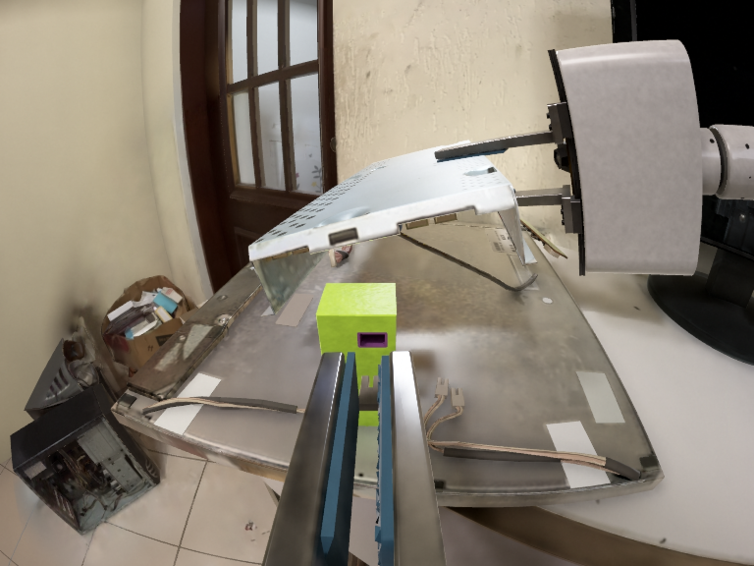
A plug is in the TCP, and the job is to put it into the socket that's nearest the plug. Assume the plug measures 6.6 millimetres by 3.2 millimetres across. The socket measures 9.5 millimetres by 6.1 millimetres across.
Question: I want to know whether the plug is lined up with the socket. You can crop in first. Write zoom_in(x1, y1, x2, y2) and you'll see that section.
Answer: zoom_in(300, 290, 440, 430)
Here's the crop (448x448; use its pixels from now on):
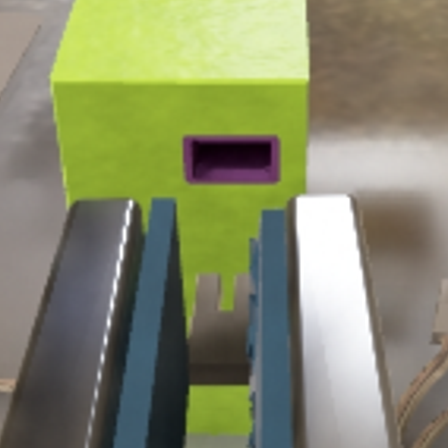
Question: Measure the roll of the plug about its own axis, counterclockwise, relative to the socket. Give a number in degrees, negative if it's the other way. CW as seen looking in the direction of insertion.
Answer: 1
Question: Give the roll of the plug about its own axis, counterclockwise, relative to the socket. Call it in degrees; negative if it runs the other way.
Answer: 1
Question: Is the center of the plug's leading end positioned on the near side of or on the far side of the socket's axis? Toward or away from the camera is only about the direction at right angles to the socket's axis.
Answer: near side
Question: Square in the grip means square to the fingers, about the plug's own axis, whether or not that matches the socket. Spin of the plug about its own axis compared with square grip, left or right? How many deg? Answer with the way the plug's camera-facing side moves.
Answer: 0°
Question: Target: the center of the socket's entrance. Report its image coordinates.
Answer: [231, 160]
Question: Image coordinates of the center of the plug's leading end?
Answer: [229, 284]
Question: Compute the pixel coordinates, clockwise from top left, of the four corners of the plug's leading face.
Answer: [197, 272], [259, 272], [260, 295], [199, 295]
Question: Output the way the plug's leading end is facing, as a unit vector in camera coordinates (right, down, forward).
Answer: [0.04, -0.43, 0.90]
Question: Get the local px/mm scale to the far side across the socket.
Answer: 6.6
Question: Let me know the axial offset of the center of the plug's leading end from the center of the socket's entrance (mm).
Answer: 24
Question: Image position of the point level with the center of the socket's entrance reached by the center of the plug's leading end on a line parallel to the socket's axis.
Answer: [236, 145]
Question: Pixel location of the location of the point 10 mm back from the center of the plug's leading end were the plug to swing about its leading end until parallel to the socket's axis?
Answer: [224, 356]
